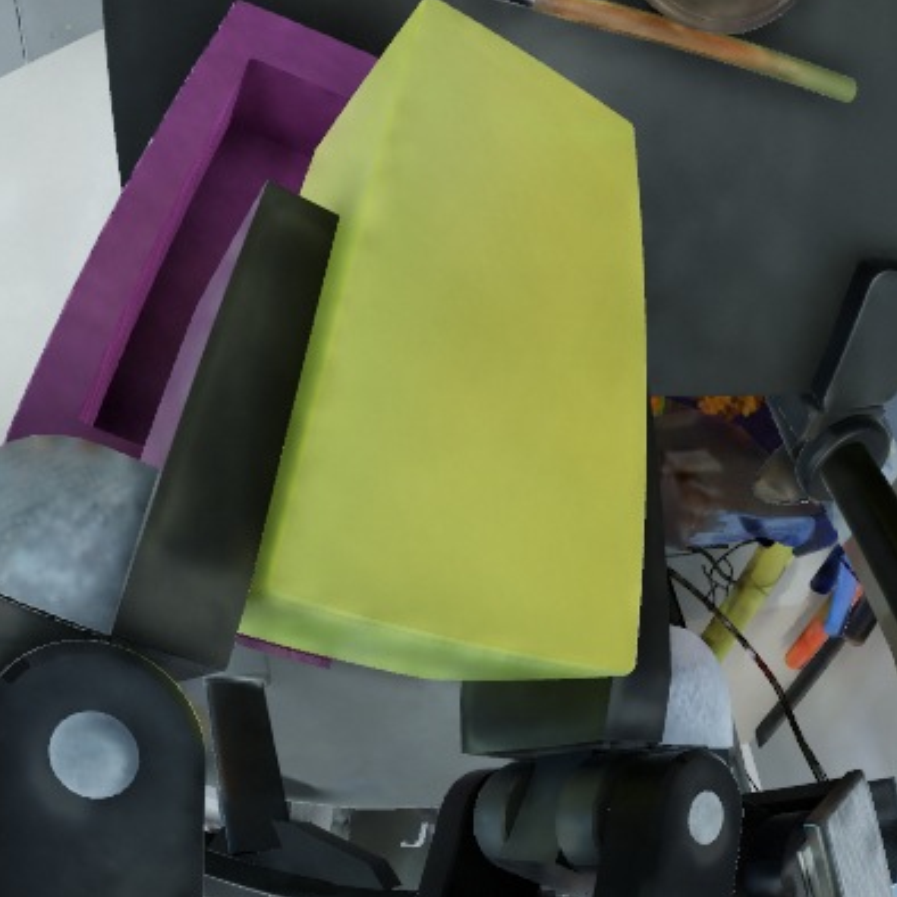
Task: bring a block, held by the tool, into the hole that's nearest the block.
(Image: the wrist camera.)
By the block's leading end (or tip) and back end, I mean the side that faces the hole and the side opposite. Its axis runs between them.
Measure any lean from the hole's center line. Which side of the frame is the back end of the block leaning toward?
Right
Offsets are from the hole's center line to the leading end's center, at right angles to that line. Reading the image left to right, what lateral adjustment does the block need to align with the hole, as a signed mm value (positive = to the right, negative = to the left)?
-10 mm
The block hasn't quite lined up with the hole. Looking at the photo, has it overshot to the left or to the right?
It has overshot to the right.
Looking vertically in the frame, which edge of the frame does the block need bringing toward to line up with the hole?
The top edge
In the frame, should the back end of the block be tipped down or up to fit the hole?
down
